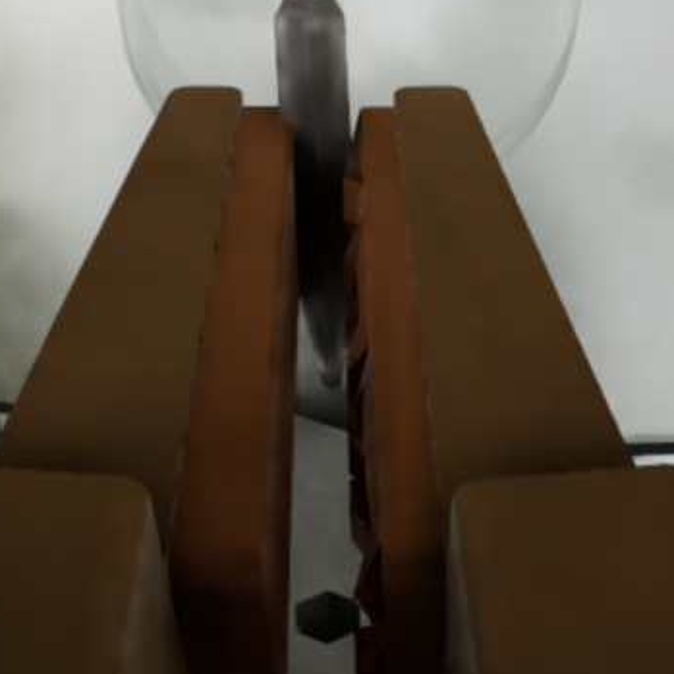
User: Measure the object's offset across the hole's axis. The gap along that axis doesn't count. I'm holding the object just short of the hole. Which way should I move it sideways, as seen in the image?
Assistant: Left.
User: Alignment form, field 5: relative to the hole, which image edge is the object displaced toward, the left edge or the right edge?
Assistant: Right edge
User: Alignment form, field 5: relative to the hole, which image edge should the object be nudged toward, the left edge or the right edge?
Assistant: Left edge
